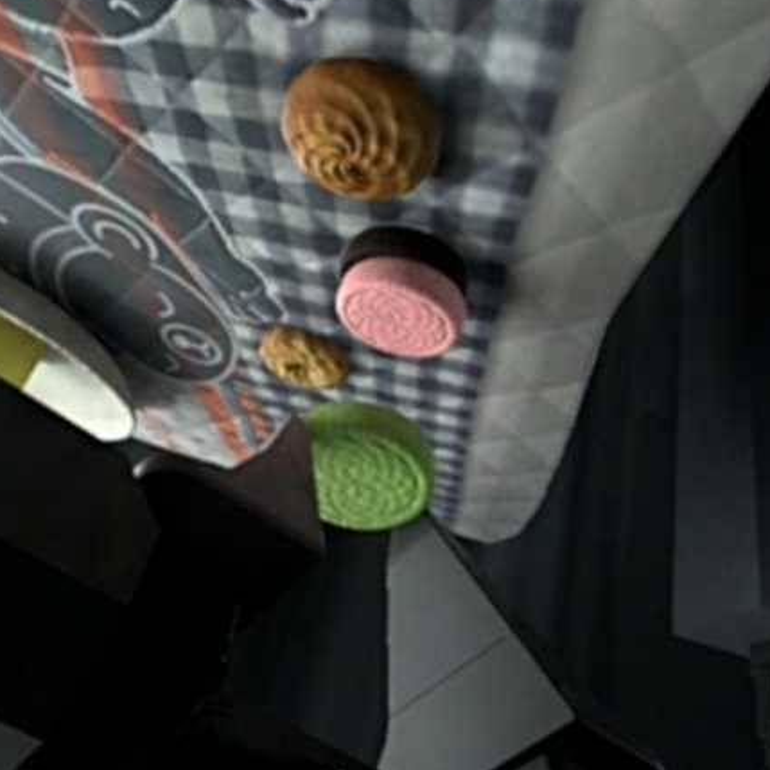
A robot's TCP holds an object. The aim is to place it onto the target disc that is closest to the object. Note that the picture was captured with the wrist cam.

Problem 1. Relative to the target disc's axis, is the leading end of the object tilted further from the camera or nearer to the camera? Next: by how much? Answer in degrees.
further, 23 deg
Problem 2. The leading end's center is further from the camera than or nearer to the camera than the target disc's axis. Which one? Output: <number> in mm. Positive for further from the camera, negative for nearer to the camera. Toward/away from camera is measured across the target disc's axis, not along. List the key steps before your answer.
Leading end at (361, 454), target disc at (396, 324)
Gap along the axis ≈ 40.3 mm
Pushed straight on, it lands at (399, 336)
Its miss has a component of 10.3 px further from the camera
Scale that way ≈ 1.67 px/mm
Offset = 10.3 / 1.67 = 6.2 mm
Answer: 6.2
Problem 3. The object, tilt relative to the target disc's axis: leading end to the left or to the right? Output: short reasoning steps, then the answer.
Leading end at (361, 454)
10 mm back along its center line: (355, 482)
If it were straight, that would be at (351, 488)
The difference has a component of 2.7 px to the right
At about 3.73 px/mm, that's 2.7 / 3.73 = 0.7 mm
Its back end leans asin(0.7 / 10) = 4° that way, so its leading end points to the left
Answer: left
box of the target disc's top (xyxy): [336, 284, 457, 358]
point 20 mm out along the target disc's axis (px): (378, 380)
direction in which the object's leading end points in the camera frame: [0.15, -0.56, 0.81]
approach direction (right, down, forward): [0.29, -0.80, 0.52]
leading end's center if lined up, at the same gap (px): (357, 444)
